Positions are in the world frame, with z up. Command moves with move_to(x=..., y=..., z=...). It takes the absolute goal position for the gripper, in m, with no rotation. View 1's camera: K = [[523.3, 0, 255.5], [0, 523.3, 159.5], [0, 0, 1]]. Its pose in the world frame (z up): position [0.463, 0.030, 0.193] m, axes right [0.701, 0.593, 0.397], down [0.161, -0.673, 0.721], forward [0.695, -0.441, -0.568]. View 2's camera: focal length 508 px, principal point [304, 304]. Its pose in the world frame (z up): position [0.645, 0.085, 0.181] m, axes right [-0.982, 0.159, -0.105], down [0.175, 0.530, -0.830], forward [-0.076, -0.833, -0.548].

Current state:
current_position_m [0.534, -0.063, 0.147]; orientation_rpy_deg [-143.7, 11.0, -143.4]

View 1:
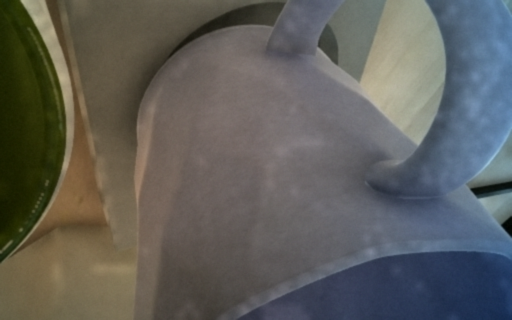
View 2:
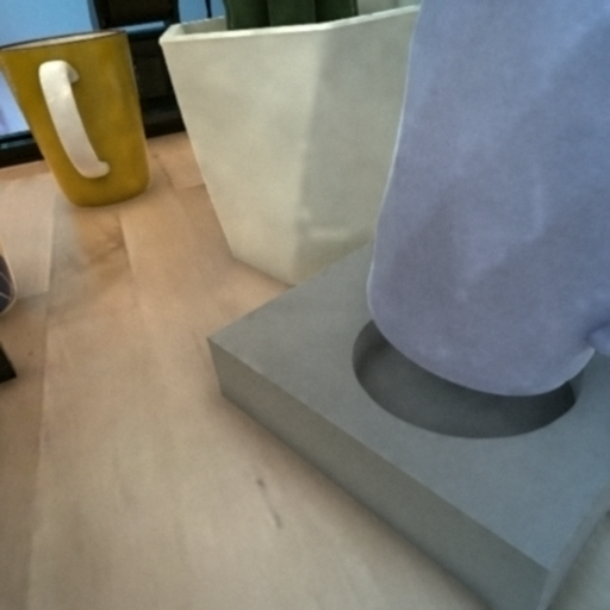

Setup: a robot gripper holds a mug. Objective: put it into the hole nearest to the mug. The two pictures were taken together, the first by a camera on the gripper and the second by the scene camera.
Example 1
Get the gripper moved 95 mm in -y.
move_to(x=0.534, y=-0.158, z=0.147)
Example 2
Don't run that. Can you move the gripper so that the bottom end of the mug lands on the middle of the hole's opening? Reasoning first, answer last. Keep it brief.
Now at [0.534, -0.063, 0.147]
Move by [0.004, 0.005, -0.010]
x: 0.534 + 0.004 = 0.538
y: -0.063 + 0.005 = -0.058
z: 0.147 - 0.010 = 0.137
Answer: move_to(x=0.538, y=-0.058, z=0.137)
